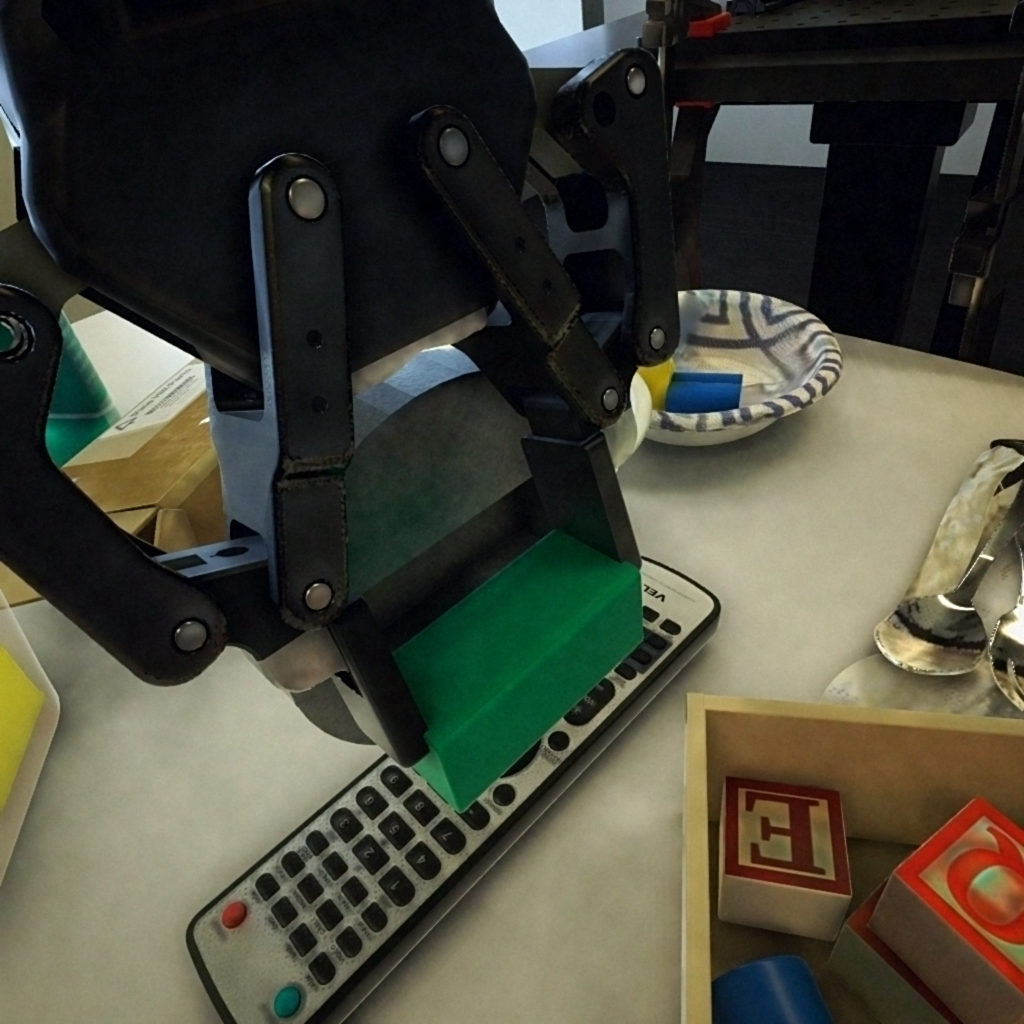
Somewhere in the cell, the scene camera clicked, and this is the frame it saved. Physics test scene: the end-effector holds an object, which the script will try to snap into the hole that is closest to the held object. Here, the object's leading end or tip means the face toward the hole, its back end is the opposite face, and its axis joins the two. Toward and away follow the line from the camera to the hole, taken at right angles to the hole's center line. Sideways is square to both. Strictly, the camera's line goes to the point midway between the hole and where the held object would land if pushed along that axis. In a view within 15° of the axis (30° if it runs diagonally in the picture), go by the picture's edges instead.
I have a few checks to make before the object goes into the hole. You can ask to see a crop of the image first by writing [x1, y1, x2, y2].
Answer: [150, 390, 630, 870]
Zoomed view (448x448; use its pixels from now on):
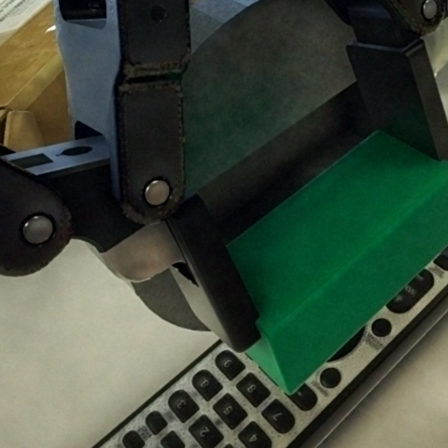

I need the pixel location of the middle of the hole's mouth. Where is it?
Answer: [298, 167]

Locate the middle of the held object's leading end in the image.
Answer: [303, 222]

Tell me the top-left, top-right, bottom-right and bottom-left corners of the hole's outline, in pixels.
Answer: [190, 194], [372, 70], [380, 146], [219, 270]

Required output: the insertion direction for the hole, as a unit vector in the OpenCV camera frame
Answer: [-0.69, -0.39, 0.61]

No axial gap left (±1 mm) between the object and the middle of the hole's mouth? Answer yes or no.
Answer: no

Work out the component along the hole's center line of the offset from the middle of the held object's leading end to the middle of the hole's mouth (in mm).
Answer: 16.8 mm

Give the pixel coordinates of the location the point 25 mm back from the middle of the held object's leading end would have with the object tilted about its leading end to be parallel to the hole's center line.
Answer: [373, 275]

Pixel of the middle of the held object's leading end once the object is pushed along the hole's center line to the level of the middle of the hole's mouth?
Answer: [263, 192]

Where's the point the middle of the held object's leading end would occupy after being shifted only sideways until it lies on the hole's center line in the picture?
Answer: [339, 195]

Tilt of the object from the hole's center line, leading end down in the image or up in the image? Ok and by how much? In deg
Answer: 0°

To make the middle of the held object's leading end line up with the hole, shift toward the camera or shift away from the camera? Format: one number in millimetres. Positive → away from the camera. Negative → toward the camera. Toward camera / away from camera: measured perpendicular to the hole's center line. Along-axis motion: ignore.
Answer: +6.1

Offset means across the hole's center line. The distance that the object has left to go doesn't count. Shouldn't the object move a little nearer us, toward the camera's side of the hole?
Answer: No

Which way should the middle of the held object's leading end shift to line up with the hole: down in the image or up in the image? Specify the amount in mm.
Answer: up, 11.2 mm

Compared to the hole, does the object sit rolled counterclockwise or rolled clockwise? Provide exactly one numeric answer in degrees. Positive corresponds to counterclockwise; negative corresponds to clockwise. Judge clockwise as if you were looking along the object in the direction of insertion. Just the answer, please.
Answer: +1

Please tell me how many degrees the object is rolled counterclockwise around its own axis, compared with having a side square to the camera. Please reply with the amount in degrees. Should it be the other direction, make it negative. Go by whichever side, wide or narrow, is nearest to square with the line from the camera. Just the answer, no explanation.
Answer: -25

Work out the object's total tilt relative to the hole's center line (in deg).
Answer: 1°

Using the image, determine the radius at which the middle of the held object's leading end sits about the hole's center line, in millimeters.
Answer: 12.7 mm
